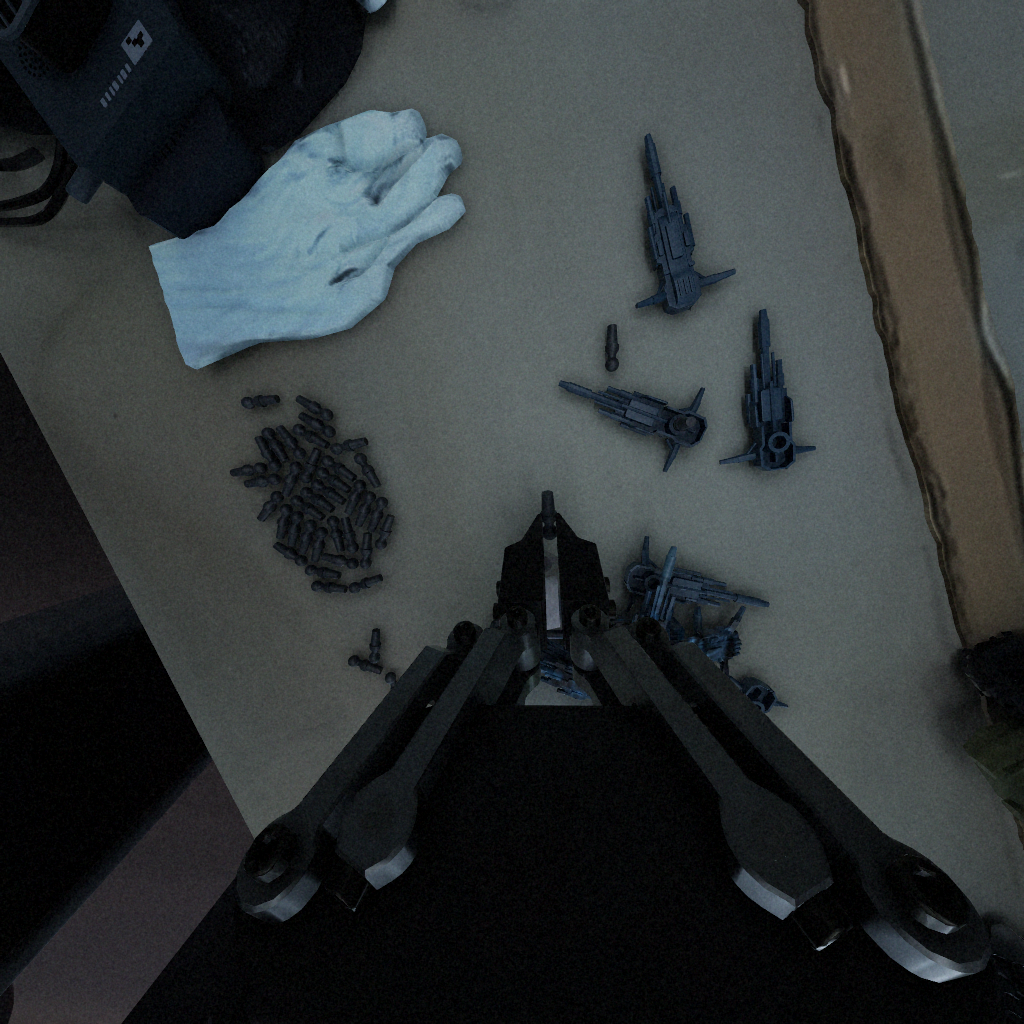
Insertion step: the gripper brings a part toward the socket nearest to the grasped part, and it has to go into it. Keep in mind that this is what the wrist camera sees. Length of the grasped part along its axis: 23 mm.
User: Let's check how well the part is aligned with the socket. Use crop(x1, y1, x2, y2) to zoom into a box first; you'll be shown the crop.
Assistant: crop(450, 460, 590, 600)
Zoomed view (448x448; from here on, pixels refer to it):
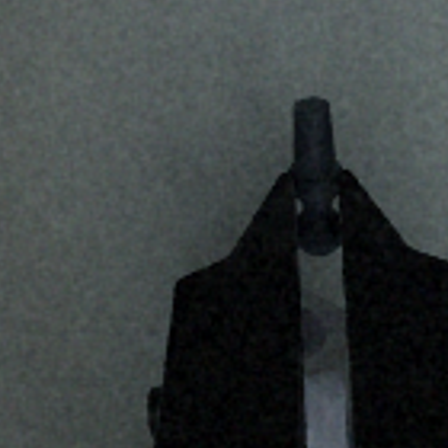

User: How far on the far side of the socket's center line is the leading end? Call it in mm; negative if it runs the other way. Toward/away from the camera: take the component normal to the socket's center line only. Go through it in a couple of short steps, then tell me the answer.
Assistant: Leading end at (320, 252), socket at (282, 333)
Gap along the axis ≈ 11.5 mm
Pushed straight in, it lands at (324, 317)
Its miss has a component of 13.6 px away from the camera
Scale that way ≈ 4.42 px/mm
Offset = 13.6 / 4.42 = 3.1 mm
Answer: 3.1
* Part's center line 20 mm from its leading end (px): (312, 125)
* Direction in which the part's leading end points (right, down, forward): [0.11, 0.87, 0.49]
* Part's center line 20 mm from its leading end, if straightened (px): (312, 127)
